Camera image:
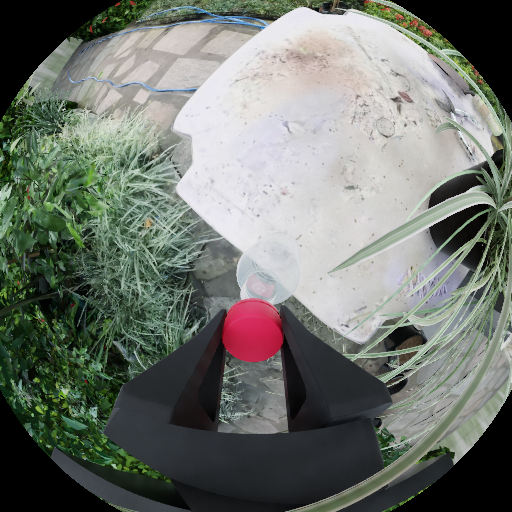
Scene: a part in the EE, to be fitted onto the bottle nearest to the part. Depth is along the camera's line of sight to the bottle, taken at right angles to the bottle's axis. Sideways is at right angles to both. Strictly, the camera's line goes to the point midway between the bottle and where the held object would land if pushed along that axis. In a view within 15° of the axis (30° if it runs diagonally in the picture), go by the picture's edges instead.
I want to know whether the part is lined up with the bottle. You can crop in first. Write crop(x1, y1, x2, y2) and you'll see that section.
crop(200, 270, 310, 380)
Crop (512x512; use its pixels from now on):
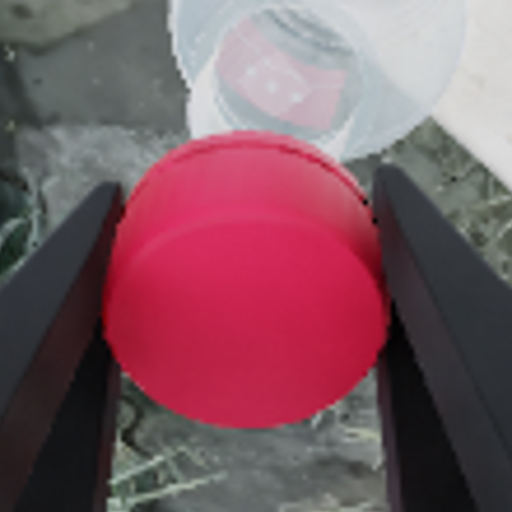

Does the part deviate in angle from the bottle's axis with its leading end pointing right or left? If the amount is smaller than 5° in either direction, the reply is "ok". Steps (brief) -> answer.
Leading end at (248, 245)
10 mm back along its center line: (246, 290)
If it were straight, that would be at (230, 288)
The difference has a component of 15.9 px right
At about 8.78 px/mm, that's 15.9 / 8.78 = 1.8 mm
Its rear end leans asin(1.8 / 10) = 10° that way, so its leading end points left
Answer: left

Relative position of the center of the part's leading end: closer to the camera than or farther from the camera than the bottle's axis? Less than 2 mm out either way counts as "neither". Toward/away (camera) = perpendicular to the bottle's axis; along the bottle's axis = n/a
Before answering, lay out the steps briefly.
Leading end at (248, 245), bottle at (267, 119)
Gap along the axis ≈ 30.4 mm
Pushed straight on, it lands at (288, 147)
Its miss has a component of 17.2 px farther from the camera
Scale that way ≈ 5.91 px/mm
Offset = 17.2 / 5.91 = 2.9 mm
Answer: farther
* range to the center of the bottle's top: 14.1 cm
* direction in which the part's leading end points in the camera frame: [0.00, -0.21, 0.98]
